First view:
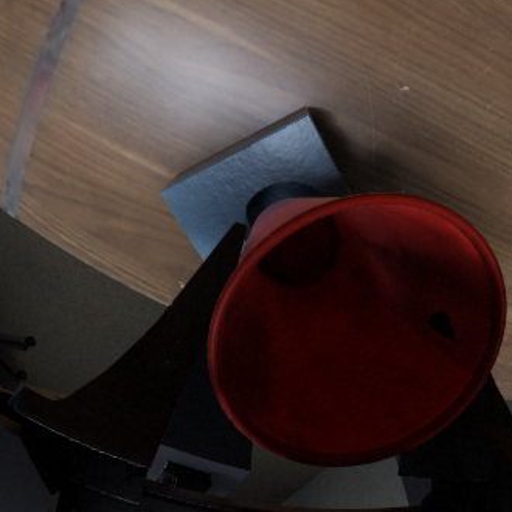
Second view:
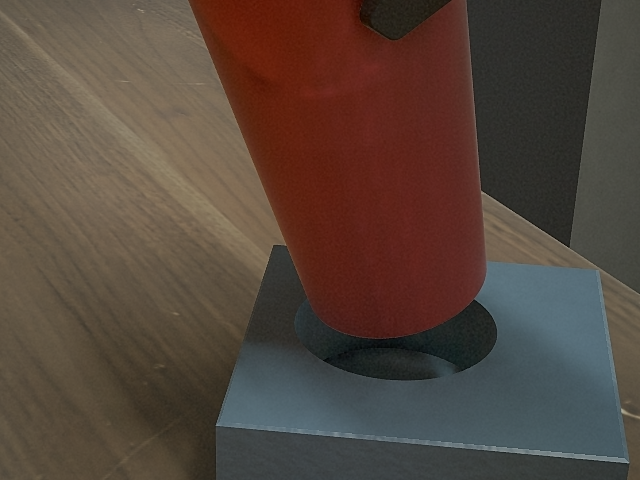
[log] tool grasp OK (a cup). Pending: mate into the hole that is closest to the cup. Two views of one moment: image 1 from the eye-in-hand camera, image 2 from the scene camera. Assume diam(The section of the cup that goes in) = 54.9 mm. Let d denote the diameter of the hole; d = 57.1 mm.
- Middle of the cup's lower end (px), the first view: [294, 241]
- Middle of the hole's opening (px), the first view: [289, 226]
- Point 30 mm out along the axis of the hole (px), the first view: [289, 249]
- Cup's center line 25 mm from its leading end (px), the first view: [301, 250]
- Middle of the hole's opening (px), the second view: [395, 324]
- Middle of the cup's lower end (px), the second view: [397, 279]
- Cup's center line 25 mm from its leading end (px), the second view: [380, 208]
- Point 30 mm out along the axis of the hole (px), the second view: [401, 229]
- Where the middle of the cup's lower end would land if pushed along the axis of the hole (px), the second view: [394, 315]
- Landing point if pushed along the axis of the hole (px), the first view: [294, 232]
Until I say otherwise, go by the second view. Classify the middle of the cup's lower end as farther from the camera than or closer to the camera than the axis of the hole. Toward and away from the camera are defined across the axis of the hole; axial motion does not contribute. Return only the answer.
Farther
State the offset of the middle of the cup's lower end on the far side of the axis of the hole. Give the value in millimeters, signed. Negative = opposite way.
5.0
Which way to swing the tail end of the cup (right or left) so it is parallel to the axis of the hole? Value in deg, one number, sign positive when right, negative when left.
13
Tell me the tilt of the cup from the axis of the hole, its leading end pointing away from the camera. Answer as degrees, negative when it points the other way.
10
